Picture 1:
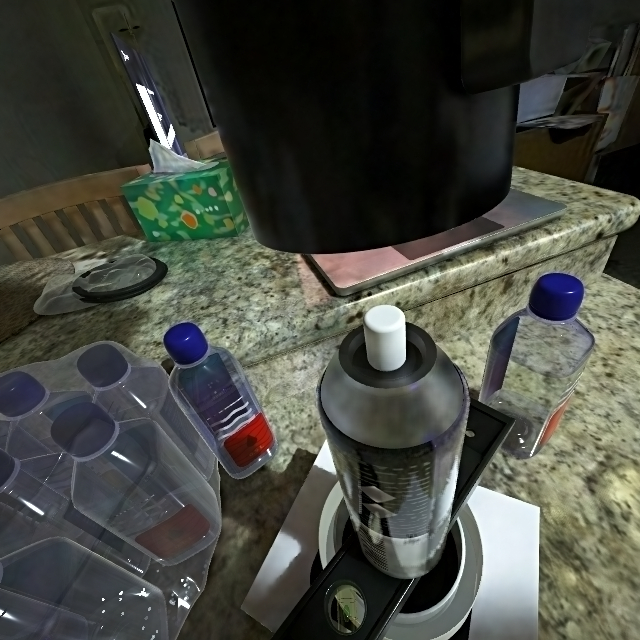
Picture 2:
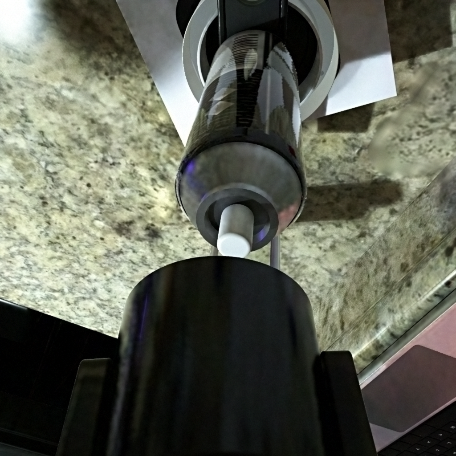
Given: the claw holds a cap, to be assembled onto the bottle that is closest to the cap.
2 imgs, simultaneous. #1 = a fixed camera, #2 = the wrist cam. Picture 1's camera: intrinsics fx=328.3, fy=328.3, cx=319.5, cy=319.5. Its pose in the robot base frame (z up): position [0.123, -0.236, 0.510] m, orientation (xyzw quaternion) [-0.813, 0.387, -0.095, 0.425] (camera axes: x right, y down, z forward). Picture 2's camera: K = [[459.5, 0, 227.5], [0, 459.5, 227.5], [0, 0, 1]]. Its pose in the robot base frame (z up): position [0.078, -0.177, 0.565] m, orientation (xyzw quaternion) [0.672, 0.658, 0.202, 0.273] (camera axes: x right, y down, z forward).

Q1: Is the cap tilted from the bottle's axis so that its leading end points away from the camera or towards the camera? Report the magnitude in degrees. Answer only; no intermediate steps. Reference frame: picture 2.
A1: 1 degree towards

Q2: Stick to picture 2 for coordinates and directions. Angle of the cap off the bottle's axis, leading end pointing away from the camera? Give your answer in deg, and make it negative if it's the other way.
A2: -1

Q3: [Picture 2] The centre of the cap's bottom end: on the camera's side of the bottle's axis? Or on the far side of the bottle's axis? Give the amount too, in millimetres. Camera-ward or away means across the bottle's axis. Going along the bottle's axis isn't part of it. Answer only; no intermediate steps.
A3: 3.3 mm to the camera's side

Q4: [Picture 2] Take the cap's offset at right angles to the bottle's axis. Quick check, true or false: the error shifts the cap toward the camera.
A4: True

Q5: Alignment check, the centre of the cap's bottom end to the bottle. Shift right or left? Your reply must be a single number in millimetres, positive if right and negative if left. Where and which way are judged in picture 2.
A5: 1.9
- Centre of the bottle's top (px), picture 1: [383, 315]
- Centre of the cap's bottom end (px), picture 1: [370, 201]
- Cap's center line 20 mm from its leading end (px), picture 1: [355, 88]
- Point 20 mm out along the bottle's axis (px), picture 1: [379, 253]
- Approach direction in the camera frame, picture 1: [0.17, 0.76, 0.62]
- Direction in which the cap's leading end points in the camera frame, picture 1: [0.22, 0.81, 0.55]
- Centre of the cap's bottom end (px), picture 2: [218, 322]
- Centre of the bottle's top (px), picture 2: [233, 248]
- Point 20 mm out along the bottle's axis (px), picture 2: [228, 292]
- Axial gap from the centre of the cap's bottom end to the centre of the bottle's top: 34.5 mm
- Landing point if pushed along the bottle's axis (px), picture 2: [229, 240]
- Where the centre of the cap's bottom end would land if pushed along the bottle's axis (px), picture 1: [380, 324]
